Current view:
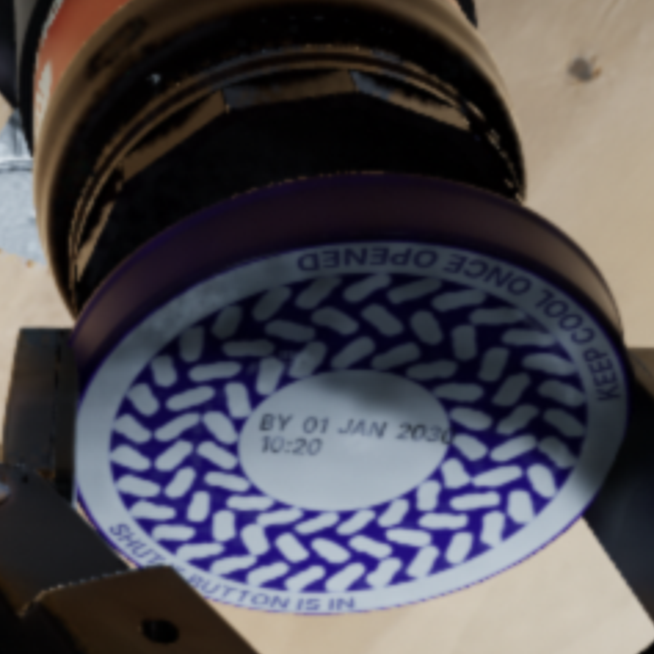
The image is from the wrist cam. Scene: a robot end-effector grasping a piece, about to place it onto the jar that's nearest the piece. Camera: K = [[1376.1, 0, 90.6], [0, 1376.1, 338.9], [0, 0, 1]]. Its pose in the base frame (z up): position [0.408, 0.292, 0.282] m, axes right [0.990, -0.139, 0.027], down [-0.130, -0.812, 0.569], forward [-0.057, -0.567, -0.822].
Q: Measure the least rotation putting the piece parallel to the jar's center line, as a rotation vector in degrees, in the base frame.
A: [-9, 3, 0]
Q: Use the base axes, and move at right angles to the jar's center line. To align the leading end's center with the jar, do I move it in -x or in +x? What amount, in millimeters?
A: -x, 0.5 mm
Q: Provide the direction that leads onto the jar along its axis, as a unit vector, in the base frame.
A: [0.00, 0.00, -1.00]
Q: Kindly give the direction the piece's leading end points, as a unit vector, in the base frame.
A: [0.06, 0.15, -0.99]
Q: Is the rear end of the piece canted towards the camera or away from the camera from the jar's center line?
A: away
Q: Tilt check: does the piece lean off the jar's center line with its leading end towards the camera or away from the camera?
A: towards
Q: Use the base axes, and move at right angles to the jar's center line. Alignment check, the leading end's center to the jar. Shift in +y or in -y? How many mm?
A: +y, 0.9 mm
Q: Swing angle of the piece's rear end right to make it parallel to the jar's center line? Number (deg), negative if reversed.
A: 5
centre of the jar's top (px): [306, 302]
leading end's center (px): [334, 392]
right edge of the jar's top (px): [535, 237]
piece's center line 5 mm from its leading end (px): [340, 423]
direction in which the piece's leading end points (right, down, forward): [0.01, -0.69, 0.72]
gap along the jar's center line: 18.3 mm
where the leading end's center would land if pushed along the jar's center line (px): [310, 307]
